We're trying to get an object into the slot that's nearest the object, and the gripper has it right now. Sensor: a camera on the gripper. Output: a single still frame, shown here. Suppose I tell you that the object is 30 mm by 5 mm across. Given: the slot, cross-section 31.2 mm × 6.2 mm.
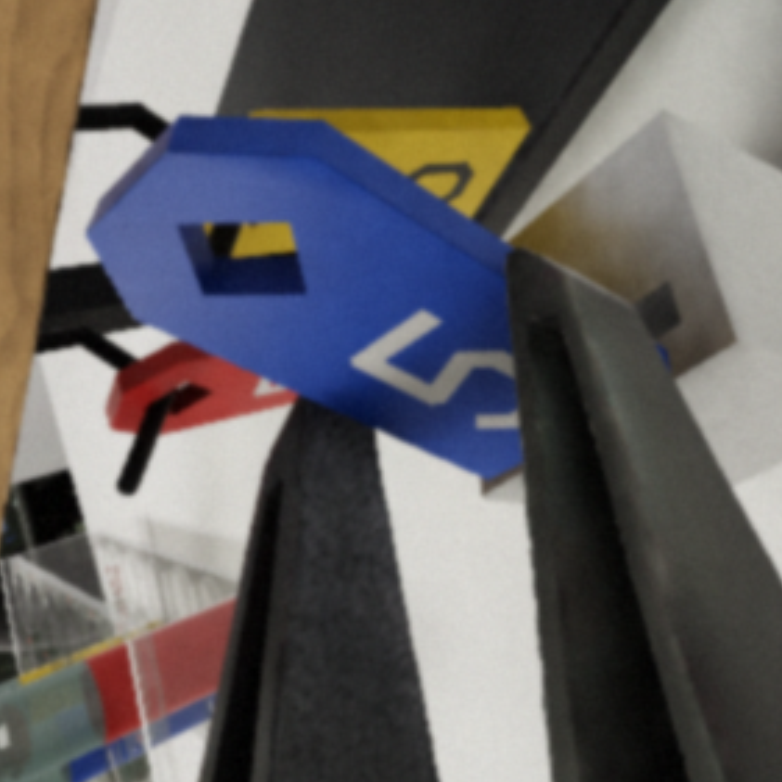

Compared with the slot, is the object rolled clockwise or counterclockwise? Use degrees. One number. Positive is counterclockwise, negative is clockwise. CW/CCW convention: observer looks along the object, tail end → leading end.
1
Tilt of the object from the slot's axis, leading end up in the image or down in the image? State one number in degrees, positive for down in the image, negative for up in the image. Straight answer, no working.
13
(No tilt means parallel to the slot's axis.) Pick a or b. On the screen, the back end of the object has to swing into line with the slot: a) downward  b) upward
a
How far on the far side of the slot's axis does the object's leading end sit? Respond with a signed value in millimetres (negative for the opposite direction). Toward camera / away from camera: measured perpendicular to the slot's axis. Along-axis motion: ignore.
-5.3
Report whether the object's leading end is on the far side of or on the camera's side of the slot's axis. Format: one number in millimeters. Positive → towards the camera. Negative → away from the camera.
5.3
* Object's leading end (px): (573,418)
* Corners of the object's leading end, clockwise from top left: (487,447), (667,349), (674,385), (487,482)
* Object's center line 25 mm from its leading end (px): (418,333)
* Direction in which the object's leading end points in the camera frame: [0.69, 0.48, 0.54]
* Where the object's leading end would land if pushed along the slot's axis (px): (604,425)
